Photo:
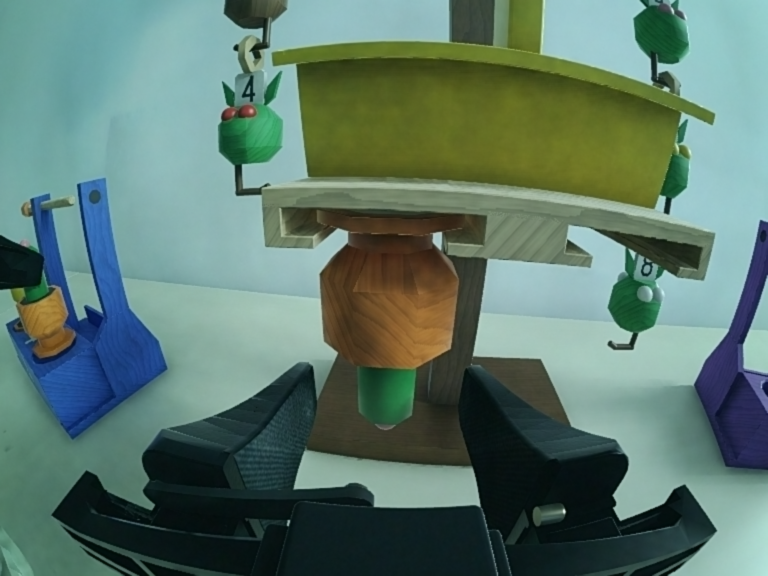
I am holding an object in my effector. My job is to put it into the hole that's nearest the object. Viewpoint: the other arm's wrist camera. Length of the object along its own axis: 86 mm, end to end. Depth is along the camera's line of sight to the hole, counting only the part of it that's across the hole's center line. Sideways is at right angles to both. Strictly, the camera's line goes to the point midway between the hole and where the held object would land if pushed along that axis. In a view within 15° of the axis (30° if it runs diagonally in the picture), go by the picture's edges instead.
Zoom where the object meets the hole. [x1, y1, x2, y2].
[0, 180, 230, 410]
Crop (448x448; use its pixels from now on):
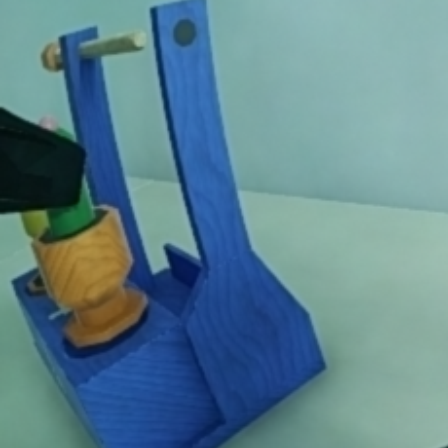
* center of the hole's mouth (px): [104, 327]
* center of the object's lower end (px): [106, 320]
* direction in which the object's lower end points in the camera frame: [-0.02, 0.92, 0.38]
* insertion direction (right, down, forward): [-0.02, 0.92, 0.38]
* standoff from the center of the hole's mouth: 3.2 mm
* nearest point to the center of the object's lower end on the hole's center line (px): [101, 320]
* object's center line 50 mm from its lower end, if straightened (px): [67, 206]
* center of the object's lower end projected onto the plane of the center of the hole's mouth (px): [109, 326]
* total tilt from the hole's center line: 0°
